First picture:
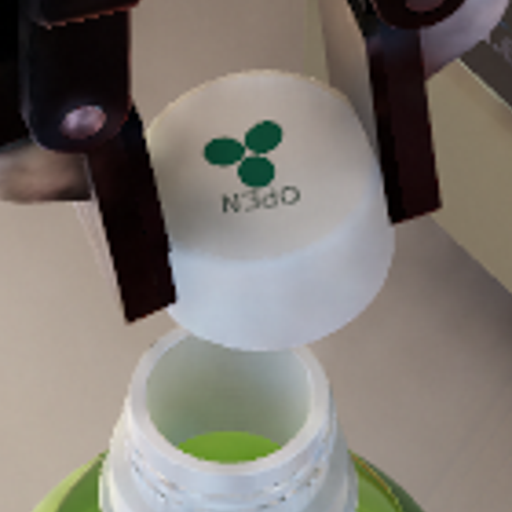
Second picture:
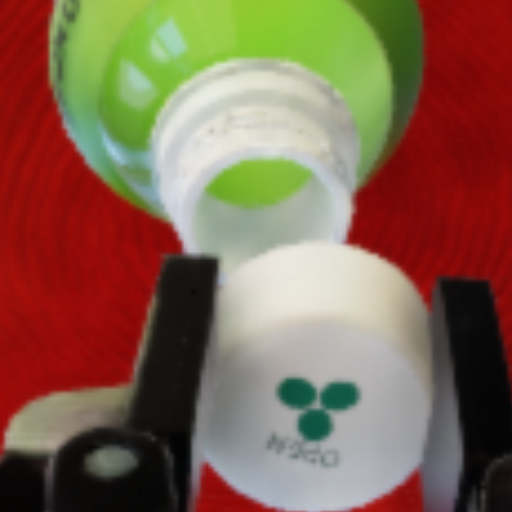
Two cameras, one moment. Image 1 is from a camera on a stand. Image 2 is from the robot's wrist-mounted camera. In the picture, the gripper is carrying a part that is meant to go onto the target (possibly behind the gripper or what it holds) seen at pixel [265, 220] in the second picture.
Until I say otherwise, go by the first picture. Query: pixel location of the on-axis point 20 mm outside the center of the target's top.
(229, 296)
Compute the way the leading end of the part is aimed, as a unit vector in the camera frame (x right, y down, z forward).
[0.14, 0.52, 0.84]
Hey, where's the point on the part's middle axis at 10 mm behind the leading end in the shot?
(261, 203)
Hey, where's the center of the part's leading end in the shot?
(270, 252)
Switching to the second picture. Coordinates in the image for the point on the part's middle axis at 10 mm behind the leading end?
(316, 383)
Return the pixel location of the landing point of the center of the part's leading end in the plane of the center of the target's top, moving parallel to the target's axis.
(297, 228)
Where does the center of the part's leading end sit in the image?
(317, 338)
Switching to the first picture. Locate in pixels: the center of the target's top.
(229, 394)
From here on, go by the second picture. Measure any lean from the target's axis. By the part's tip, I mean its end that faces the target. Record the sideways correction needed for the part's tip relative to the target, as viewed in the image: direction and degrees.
Left, 7°
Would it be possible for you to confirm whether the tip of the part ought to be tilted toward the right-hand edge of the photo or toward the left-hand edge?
It ought to be tilted toward the left-hand edge.
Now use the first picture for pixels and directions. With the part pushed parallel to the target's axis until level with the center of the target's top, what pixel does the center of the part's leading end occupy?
(268, 392)
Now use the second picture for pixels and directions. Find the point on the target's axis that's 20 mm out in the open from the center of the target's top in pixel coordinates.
(277, 295)
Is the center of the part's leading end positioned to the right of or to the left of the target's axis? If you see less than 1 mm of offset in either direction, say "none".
Right
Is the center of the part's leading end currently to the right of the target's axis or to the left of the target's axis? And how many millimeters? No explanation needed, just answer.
4.3 mm right
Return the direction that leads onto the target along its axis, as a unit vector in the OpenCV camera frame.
[-0.18, -0.43, 0.88]
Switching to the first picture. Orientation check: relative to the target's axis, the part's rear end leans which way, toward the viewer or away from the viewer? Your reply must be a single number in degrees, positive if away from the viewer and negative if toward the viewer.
-2
